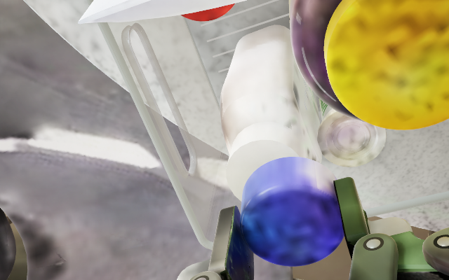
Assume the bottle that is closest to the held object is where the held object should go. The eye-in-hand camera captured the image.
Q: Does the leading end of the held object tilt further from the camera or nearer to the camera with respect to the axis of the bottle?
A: nearer
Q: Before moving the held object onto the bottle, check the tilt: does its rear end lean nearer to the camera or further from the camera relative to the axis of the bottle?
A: further
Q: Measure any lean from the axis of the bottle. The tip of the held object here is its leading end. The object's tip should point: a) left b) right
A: b
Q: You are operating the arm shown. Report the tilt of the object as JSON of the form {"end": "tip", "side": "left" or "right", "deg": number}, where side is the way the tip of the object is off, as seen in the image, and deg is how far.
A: {"end": "tip", "side": "left", "deg": 2}
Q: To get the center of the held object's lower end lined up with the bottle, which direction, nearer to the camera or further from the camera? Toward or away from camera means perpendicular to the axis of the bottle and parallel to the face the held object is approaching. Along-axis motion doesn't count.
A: further
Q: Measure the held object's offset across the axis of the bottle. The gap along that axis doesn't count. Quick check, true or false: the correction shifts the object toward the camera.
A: False
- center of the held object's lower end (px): [291, 198]
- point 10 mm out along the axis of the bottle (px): [265, 188]
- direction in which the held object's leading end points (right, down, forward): [0.06, -0.55, 0.83]
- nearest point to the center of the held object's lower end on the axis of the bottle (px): [263, 215]
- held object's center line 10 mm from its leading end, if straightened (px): [291, 214]
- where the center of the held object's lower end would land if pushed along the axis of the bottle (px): [290, 160]
